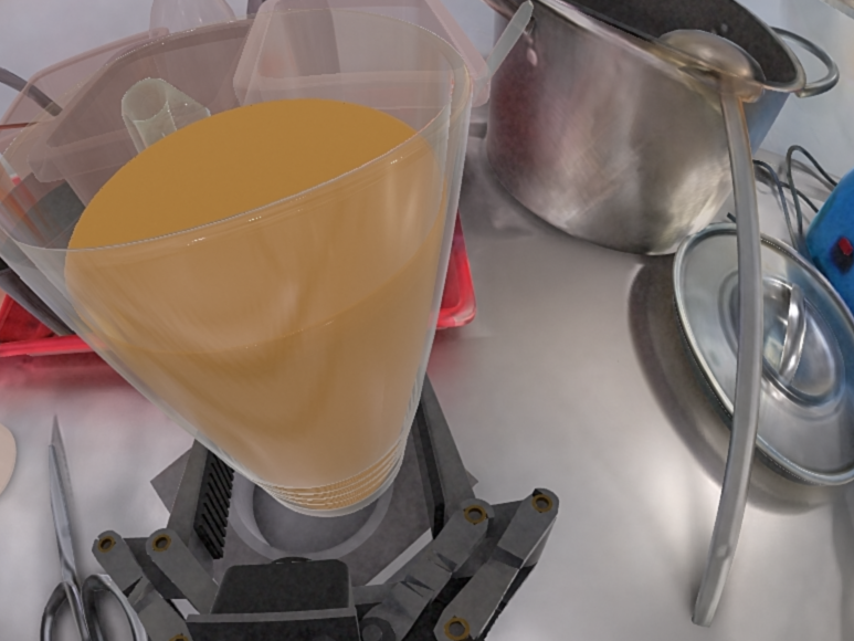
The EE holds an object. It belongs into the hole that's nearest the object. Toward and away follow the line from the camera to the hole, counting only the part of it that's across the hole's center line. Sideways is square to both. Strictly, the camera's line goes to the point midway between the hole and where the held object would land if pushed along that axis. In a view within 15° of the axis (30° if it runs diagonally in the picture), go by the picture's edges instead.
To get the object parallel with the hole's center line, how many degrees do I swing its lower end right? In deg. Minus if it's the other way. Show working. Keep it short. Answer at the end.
Lower end at (329, 446)
50 mm back along its center line: (309, 390)
If it were straight, that would be at (308, 391)
The difference has a component of 1.7 px right
At about 2.96 px/mm, that's 1.7 / 2.96 = 0.6 mm
Its rear end leans asin(0.6 / 50) = 1° that way, so its lower end points left
Answer: 1
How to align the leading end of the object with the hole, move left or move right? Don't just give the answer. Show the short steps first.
Lower end at (329, 446), hole at (304, 476)
Gap along the axis ≈ 14.8 mm
Pushed straight in, it lands at (333, 458)
Its miss has a component of 34.2 px right
Scale that way ≈ 2.18 px/mm
Offset = 34.2 / 2.18 = 15.7 mm
Answer: Left
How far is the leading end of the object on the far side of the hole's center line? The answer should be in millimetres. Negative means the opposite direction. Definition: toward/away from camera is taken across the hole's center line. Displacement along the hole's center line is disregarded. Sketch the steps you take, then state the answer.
Lower end at (329, 446), hole at (304, 476)
Gap along the axis ≈ 14.8 mm
Pushed straight in, it lands at (333, 458)
Its miss has a component of 4.3 px to the far side
Scale that way ≈ 2.03 px/mm
Offset = 4.3 / 2.03 = 2.1 mm
Answer: 2.1
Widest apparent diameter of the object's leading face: 145 px
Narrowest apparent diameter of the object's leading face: 133 px
